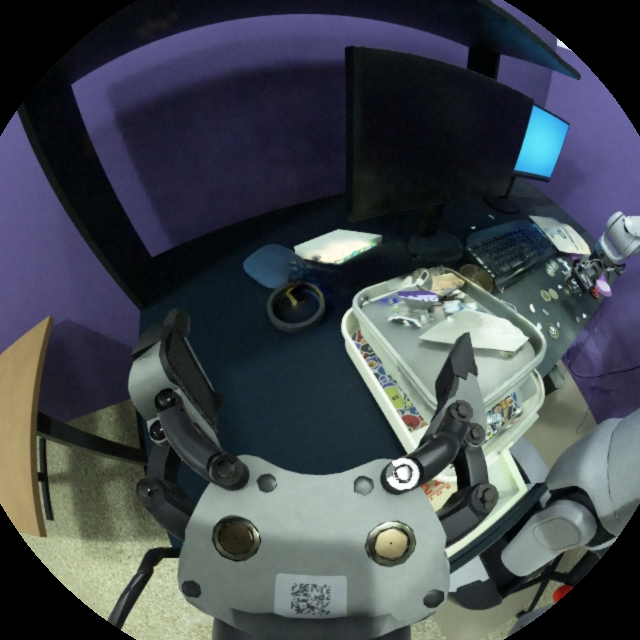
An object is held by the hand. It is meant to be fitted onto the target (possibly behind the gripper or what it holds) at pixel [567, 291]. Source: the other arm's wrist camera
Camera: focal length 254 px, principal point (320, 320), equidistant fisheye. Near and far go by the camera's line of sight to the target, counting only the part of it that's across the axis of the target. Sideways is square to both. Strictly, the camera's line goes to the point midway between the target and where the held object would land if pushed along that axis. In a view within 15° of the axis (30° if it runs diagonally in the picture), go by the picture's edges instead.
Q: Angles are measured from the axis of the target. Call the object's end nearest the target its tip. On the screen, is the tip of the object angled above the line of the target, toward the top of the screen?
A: Yes

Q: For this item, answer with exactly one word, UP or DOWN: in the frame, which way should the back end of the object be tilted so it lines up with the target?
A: UP

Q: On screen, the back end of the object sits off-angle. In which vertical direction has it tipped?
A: Down
